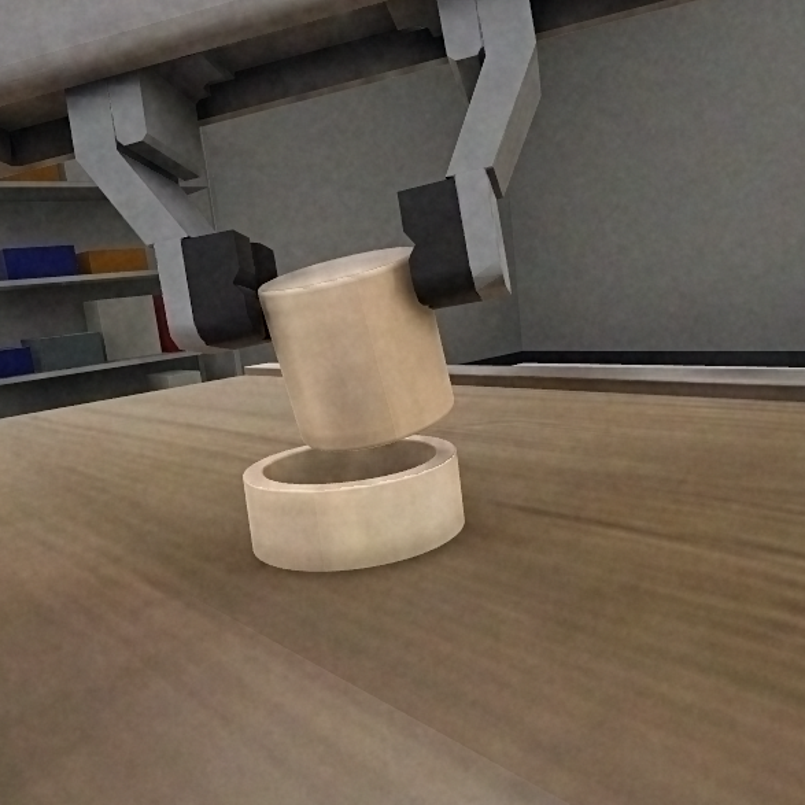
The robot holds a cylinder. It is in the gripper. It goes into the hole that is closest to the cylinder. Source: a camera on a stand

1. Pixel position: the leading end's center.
[378, 419]
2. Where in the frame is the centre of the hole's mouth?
[350, 459]
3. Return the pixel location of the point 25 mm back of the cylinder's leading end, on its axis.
[344, 289]
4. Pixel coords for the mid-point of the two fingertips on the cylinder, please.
[347, 330]
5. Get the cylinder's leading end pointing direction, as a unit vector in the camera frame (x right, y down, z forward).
[0.22, 0.92, 0.32]
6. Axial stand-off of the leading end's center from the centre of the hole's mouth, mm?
7.2 mm
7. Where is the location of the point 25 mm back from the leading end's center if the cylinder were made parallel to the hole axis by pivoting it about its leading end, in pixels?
[362, 284]
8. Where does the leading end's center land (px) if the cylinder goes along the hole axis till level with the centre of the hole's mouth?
[383, 456]
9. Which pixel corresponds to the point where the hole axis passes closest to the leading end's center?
[346, 422]
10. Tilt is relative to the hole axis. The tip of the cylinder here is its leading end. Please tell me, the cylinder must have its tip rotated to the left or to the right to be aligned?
To the left.
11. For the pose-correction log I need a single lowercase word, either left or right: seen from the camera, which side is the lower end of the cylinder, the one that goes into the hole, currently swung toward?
right
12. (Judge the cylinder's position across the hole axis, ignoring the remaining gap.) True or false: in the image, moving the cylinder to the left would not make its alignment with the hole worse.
True
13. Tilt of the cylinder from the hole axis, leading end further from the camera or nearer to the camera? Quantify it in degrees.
Further, 9°
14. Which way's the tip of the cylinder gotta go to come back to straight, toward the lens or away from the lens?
Toward
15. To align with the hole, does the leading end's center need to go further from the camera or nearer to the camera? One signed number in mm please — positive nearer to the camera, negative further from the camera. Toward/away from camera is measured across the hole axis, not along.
-1.0
